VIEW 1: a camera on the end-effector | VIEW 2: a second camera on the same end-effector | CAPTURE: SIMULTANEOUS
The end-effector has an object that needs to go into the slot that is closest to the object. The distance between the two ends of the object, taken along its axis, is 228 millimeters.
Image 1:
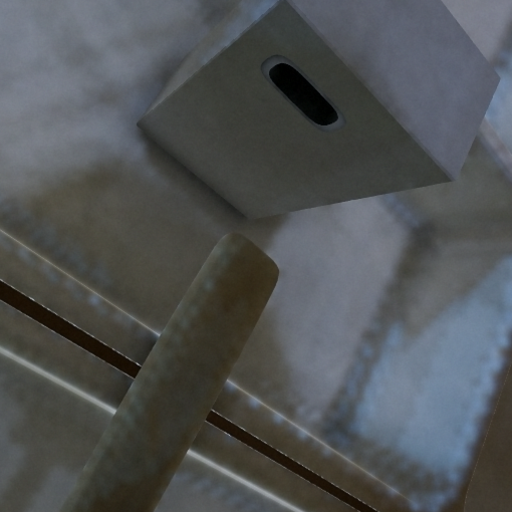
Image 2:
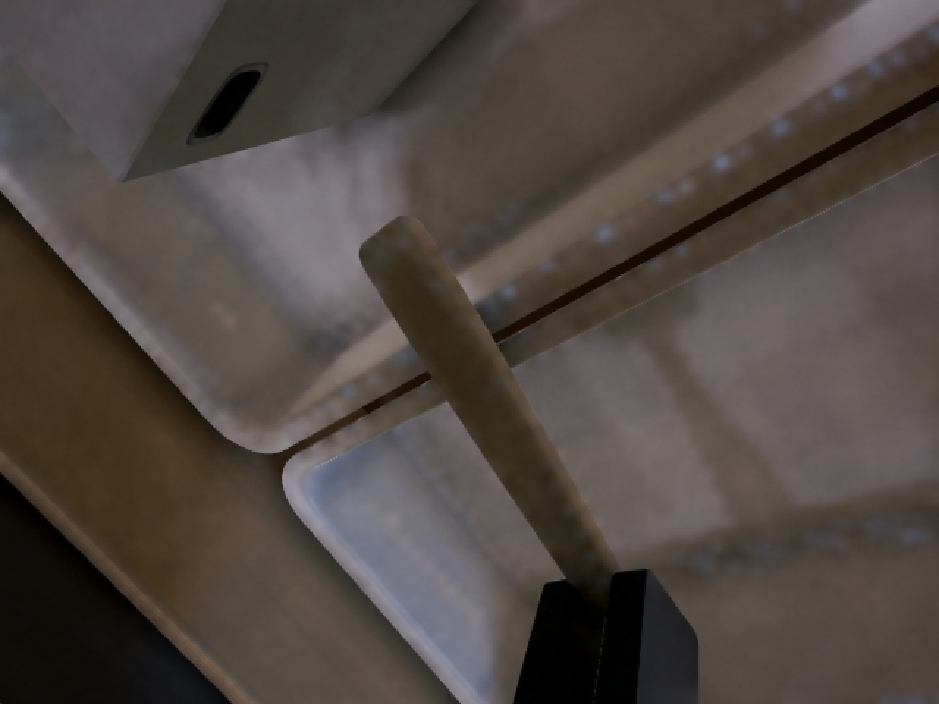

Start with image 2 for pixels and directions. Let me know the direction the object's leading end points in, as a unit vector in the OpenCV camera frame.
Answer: [-0.51, -0.84, -0.16]

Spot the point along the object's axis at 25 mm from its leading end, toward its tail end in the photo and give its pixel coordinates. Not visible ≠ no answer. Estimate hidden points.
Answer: (456, 350)

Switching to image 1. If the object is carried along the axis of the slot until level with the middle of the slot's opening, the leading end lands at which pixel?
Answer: (323, 127)

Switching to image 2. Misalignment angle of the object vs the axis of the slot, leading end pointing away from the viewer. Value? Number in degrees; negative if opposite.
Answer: 2

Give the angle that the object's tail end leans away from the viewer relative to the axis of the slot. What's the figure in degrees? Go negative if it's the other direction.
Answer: -2

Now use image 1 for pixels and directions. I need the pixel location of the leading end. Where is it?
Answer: (256, 247)

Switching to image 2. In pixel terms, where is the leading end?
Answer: (381, 229)

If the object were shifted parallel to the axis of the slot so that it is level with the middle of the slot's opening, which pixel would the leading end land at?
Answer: (262, 68)

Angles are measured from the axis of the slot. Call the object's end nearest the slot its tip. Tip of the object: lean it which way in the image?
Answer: Left

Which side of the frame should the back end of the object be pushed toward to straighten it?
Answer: Right

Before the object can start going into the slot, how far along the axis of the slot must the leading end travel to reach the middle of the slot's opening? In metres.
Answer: 0.0313 m

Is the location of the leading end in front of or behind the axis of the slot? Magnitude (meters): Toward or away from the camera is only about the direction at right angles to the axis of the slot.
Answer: 0.0036 m in front

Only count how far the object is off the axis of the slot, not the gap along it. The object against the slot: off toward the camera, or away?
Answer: toward the camera

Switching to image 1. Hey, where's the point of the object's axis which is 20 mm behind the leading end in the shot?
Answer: (206, 335)

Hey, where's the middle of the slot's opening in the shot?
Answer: (303, 95)

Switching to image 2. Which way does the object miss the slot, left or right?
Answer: right

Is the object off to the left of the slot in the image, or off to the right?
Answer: It's off to the right.

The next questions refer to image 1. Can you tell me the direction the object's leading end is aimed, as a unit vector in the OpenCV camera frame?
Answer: [0.48, -0.79, 0.38]

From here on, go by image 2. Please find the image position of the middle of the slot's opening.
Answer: (226, 106)

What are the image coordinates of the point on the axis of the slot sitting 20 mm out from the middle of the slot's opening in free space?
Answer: (303, 205)

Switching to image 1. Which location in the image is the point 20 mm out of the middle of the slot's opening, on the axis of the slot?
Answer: (258, 172)
